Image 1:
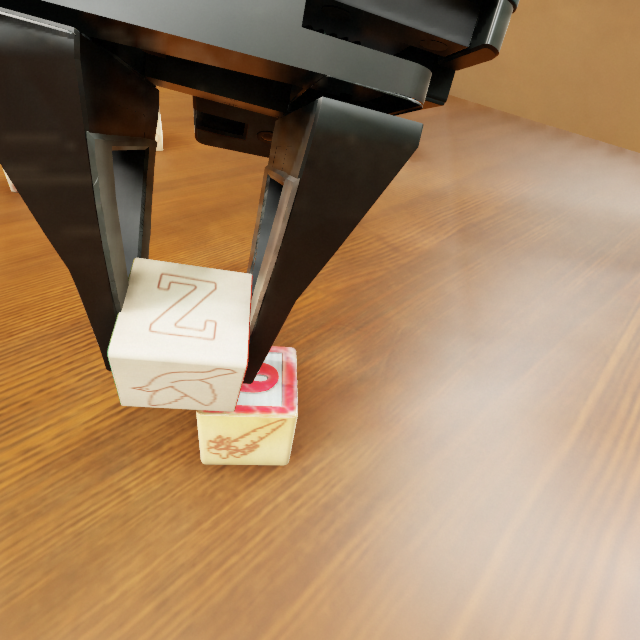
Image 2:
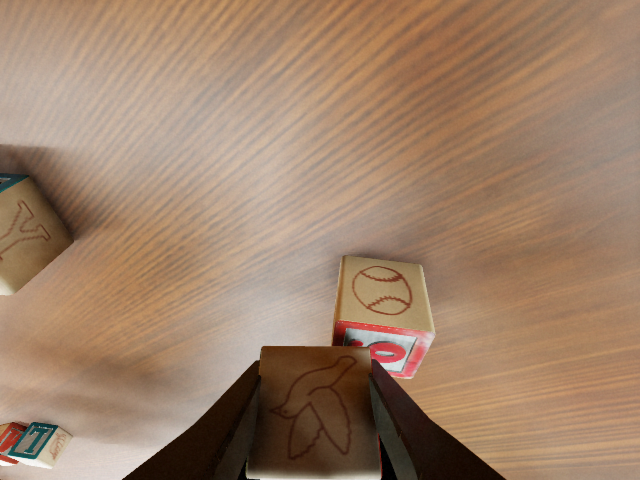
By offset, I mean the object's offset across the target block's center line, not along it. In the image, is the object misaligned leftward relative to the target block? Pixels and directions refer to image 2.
Yes
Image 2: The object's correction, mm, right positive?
19.3 mm
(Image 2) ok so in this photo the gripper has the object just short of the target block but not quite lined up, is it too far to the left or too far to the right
too far to the left
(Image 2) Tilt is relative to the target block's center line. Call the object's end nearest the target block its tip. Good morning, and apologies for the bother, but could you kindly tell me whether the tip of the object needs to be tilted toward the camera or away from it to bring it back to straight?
Away
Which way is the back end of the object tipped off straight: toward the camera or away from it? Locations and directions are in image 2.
The back end is tipped away from the camera.
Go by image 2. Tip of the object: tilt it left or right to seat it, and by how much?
Right by 6°
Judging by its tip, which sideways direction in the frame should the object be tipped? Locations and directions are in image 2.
Right
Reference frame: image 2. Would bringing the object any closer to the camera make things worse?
Yes
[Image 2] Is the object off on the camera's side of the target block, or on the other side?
the camera's side
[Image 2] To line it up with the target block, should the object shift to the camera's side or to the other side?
the other side
